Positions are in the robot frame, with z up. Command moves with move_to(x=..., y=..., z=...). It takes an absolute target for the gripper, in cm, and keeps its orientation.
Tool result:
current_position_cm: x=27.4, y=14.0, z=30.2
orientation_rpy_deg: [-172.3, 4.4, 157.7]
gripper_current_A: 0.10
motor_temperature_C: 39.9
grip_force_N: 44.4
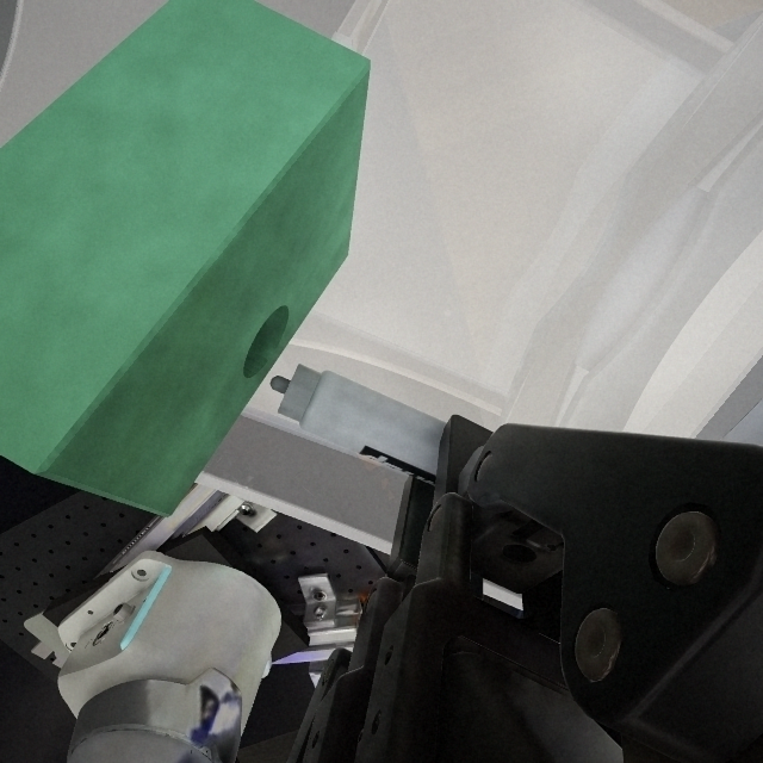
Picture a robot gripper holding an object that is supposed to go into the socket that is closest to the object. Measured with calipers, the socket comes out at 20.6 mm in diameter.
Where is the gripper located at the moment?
x=27.4, y=14.0, z=30.2
